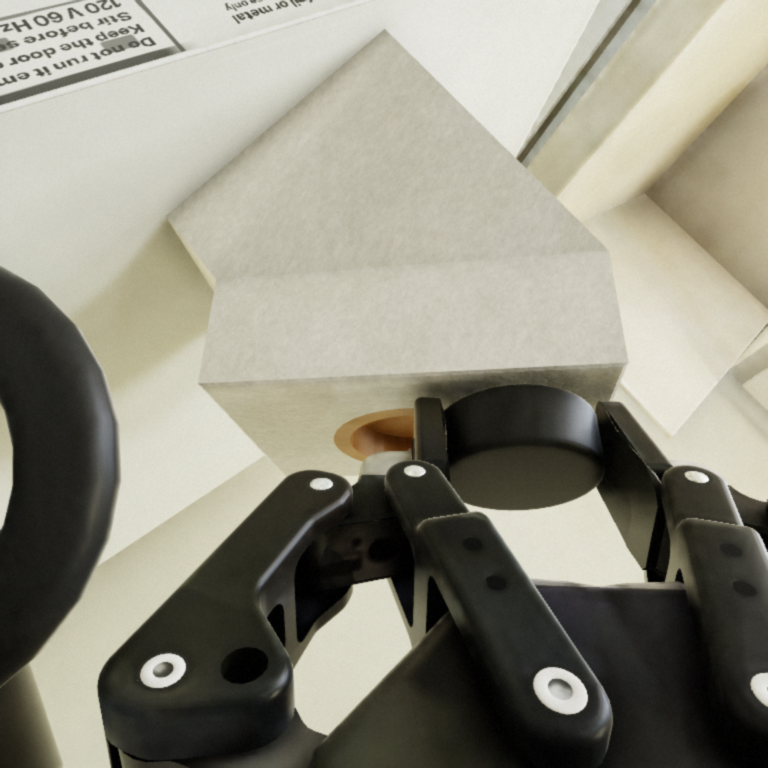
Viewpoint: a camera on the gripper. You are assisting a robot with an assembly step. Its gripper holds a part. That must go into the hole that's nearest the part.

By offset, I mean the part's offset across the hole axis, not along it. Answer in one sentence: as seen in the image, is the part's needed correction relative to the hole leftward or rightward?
Its needed correction is leftward.
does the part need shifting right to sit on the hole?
no
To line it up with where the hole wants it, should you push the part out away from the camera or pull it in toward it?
Push out
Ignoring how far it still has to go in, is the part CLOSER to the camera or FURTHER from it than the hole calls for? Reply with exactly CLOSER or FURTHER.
CLOSER
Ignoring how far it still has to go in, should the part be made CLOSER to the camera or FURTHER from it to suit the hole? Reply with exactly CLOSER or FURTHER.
FURTHER
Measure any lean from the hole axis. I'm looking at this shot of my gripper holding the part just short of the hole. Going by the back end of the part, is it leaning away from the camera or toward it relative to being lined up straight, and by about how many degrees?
Toward the camera, 7°
